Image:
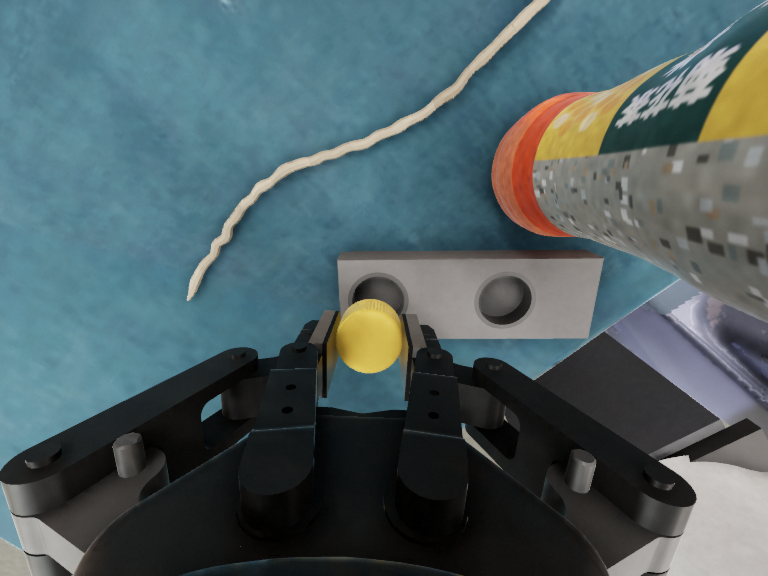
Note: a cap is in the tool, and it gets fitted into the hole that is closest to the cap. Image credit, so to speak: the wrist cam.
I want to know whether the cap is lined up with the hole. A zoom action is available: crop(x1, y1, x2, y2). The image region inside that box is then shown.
crop(310, 230, 450, 370)
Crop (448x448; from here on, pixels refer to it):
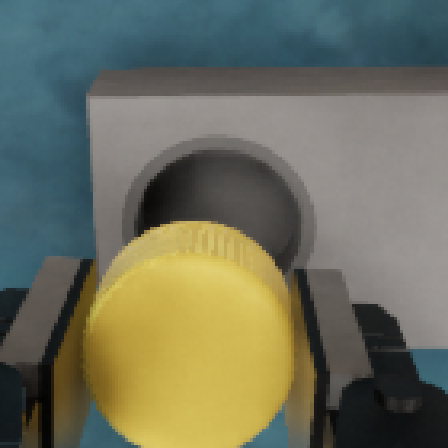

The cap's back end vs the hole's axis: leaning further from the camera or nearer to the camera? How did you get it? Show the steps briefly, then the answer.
Leading end at (193, 317)
20 mm back along its center line: (188, 359)
If it were straight, that would be at (185, 383)
The difference has a component of 23.7 px nearer to the camera
At about 6.81 px/mm, that's 23.7 / 6.81 = 3.5 mm
Its back end leans asin(3.5 / 20) = 10° that way, so its leading end points further from the camera
Answer: Nearer

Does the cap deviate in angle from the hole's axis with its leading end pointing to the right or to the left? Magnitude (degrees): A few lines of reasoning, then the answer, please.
Leading end at (193, 317)
20 mm back along its center line: (188, 359)
If it were straight, that would be at (185, 383)
The difference has a component of 1.1 px to the right
At about 7.64 px/mm, that's 1.1 / 7.64 = 0.1 mm
Its back end leans asin(0.1 / 20) = 0° that way
Answer: 0°

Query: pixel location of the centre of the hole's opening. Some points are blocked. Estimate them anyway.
(218, 228)

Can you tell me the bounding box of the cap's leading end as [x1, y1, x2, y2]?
[95, 221, 291, 410]

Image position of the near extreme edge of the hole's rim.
(227, 149)

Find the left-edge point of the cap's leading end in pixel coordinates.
(95, 306)

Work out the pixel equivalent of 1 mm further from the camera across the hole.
5.2

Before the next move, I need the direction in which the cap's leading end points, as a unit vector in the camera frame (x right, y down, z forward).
[-0.01, -0.15, 0.99]

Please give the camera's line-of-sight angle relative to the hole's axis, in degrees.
21°

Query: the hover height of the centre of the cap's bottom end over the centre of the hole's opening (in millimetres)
37.8 mm

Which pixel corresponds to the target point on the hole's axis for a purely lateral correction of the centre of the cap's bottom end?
(209, 320)

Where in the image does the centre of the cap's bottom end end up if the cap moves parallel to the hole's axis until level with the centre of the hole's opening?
(205, 226)

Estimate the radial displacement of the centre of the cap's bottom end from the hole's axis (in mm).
2.5 mm
